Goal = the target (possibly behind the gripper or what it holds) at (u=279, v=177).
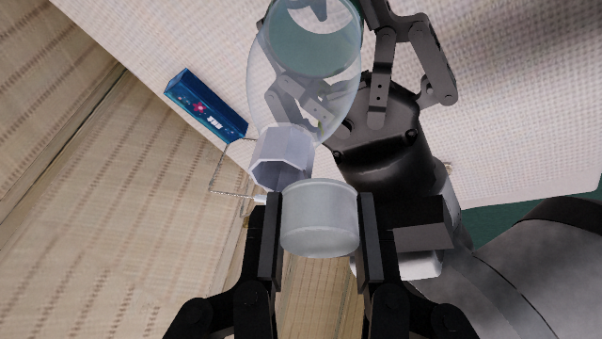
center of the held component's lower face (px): [319, 198]
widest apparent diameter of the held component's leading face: 78 px
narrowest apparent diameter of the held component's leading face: 38 px
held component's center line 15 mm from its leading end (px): [319, 230]
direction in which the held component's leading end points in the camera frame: [0.03, -0.82, 0.56]
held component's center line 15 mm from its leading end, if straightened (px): [314, 229]
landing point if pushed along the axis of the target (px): [319, 193]
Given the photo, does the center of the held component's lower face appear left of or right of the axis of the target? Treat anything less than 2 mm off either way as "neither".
right
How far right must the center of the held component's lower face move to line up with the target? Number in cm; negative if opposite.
-1.88
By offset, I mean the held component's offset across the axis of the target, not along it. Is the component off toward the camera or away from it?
away
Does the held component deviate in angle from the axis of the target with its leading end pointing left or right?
left
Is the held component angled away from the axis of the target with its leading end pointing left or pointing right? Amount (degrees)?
left, 7°
